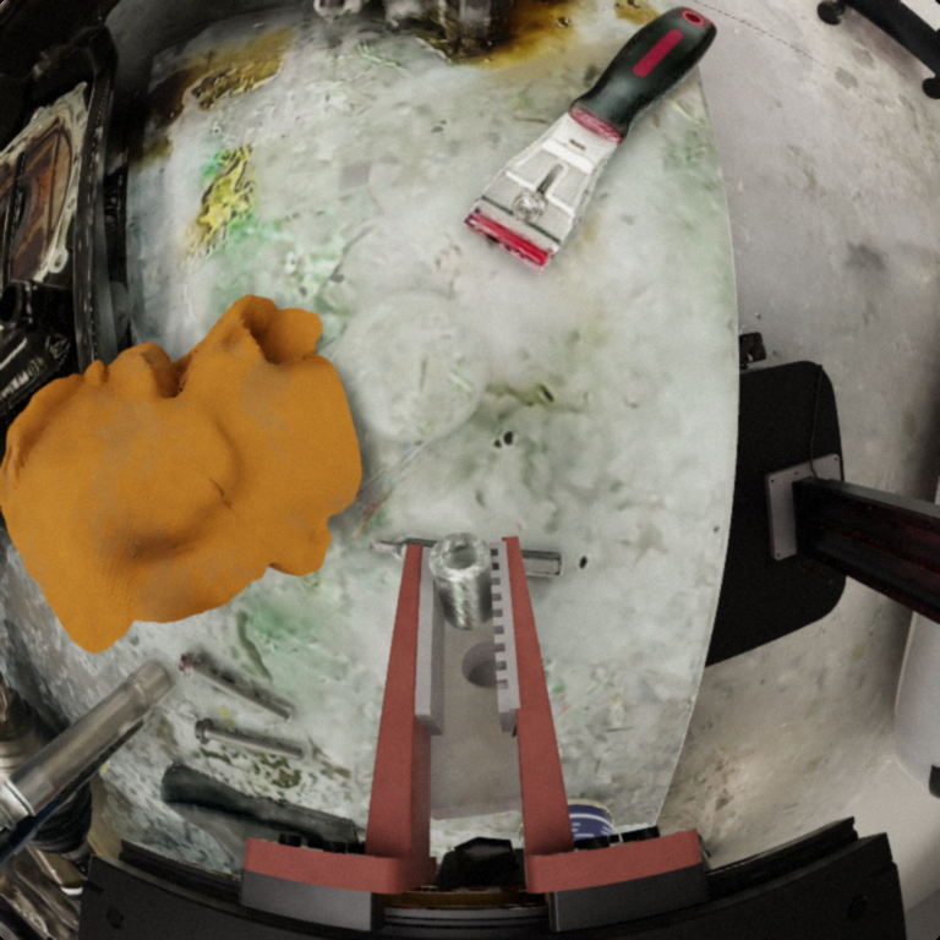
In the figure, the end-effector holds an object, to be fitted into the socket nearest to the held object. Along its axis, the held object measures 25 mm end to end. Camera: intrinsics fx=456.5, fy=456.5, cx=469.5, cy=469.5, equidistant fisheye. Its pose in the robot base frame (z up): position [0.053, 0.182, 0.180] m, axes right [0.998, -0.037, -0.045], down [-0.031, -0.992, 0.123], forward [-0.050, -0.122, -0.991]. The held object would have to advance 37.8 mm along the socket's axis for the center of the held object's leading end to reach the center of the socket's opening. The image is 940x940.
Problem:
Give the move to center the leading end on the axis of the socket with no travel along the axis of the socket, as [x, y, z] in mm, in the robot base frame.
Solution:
[1.6, 1.3, -1.9]
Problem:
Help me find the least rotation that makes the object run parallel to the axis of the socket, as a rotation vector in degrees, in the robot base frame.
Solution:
[-5, -1, 1]
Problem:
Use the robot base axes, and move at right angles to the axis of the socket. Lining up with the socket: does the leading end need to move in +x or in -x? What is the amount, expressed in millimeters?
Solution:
1.6 mm +x
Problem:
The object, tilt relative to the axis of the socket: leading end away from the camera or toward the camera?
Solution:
Away
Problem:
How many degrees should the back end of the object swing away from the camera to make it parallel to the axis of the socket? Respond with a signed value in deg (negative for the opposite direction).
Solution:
+4.7
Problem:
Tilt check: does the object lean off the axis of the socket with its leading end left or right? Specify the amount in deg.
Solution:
0.2° left
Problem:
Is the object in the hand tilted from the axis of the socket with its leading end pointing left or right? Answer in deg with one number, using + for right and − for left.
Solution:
-0.2
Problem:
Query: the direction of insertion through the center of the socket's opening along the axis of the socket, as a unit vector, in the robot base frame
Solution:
[0.06, -0.84, -0.54]
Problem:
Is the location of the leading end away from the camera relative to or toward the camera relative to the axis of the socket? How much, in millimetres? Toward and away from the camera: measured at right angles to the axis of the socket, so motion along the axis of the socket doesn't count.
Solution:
2.0 mm toward
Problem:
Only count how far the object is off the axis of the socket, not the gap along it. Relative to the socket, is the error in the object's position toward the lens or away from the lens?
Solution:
Toward the lens
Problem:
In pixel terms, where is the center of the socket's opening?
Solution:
[489, 664]
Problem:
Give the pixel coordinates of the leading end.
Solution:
[470, 610]
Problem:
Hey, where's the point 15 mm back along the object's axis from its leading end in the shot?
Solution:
[464, 580]
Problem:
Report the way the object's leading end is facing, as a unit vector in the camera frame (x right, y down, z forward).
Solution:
[0.10, 0.72, 0.69]
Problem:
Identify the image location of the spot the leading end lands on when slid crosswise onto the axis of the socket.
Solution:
[477, 602]
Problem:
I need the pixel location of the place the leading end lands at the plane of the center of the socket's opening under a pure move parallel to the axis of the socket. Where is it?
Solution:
[484, 671]
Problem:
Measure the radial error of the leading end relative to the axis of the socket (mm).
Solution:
2.8
